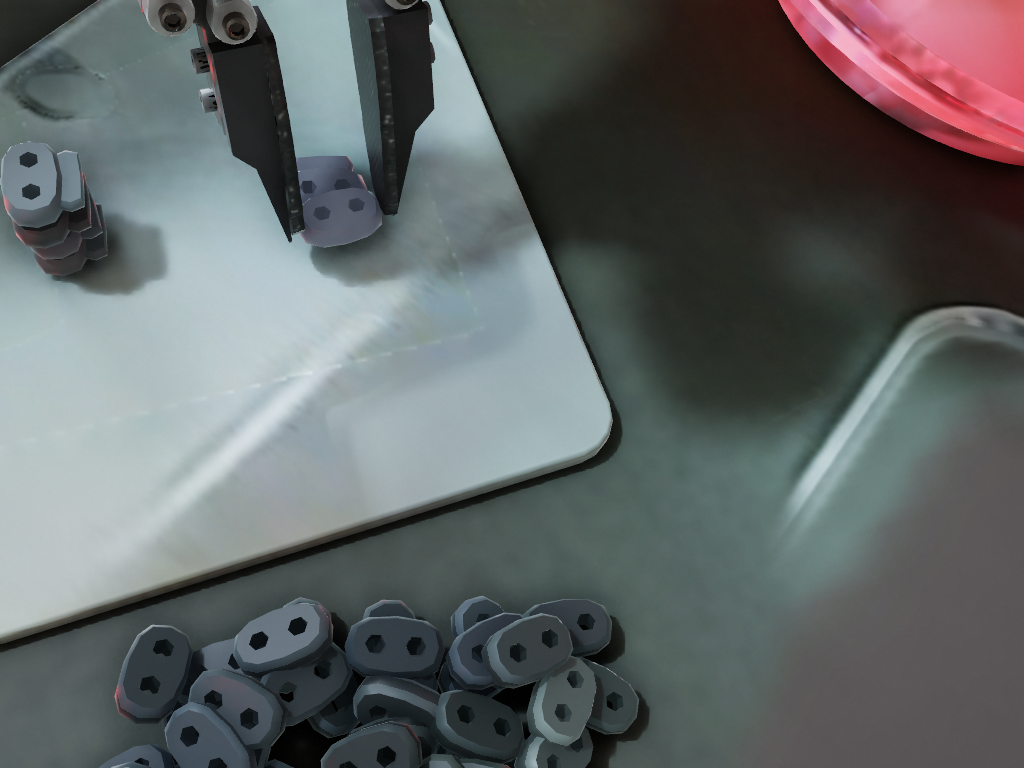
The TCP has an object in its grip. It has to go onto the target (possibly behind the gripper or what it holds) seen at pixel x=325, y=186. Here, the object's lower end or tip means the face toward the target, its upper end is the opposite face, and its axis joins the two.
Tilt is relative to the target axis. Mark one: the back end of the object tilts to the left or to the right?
left
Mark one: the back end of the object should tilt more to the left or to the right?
right
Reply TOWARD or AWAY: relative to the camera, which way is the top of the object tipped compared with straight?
AWAY
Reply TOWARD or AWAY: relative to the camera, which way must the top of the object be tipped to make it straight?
TOWARD
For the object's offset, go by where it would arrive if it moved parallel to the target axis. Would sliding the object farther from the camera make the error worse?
No
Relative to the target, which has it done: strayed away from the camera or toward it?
toward
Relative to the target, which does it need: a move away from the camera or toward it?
away
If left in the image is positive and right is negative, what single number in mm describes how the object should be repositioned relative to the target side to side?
+4 mm
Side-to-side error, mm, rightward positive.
4 mm
